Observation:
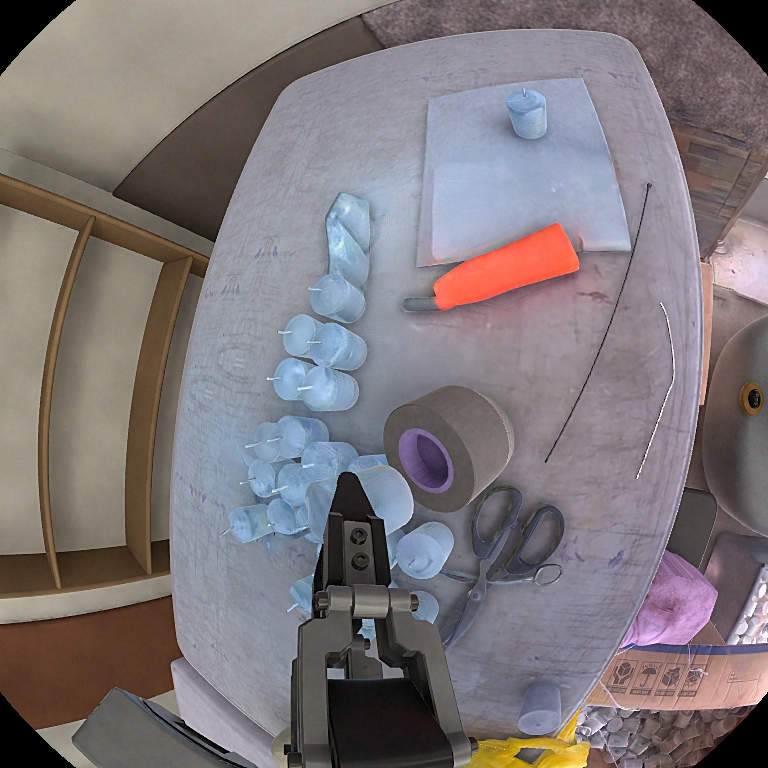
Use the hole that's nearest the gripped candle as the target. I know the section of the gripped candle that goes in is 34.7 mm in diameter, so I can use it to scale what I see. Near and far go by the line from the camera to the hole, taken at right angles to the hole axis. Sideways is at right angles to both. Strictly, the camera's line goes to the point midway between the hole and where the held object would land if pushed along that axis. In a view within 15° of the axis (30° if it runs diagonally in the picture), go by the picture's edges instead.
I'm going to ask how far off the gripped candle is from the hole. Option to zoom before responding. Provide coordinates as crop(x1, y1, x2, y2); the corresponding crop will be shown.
crop(190, 320, 500, 630)
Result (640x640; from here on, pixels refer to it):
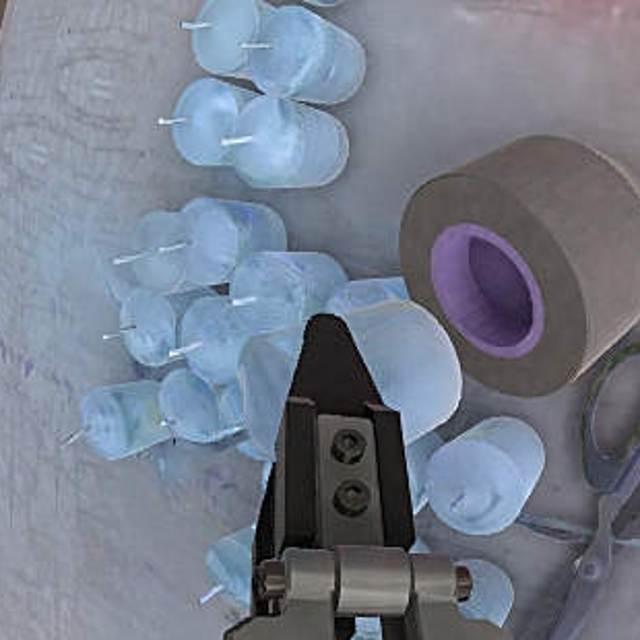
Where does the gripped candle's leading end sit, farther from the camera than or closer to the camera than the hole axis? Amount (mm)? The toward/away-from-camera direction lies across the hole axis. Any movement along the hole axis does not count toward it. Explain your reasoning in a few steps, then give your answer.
Leading end at [417, 360], hole at [483, 292]
Gap along the axis ≈ 34.8 mm
Pushed straight in, it lands at [506, 301]
Its miss has a component of 14.3 px closer to the camera
Scale that way ≈ 2.27 px/mm
Offset = 14.3 / 2.27 = 6.3 mm
So: Closer, 6.3 mm
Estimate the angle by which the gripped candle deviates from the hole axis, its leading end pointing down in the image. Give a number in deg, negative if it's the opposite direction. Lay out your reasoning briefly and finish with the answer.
Leading end at [417, 360]
50 mm back along its center line: [241, 431]
If it were straight, that would be at [251, 462]
The difference has a component of 31.6 px up in the image
At about 4.66 px/mm, that's 31.6 / 4.66 = 6.8 mm
Its tail end leans asin(6.8 / 50) = 8° that way, so its leading end points down in the image
So: +8
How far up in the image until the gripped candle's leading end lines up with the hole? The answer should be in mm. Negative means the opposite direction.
+5.5
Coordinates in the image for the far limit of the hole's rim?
[453, 313]
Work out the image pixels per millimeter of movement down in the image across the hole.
3.5
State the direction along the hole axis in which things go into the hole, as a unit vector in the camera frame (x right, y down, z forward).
[0.72, -0.28, 0.63]
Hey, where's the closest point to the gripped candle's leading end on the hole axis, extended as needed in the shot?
[395, 349]
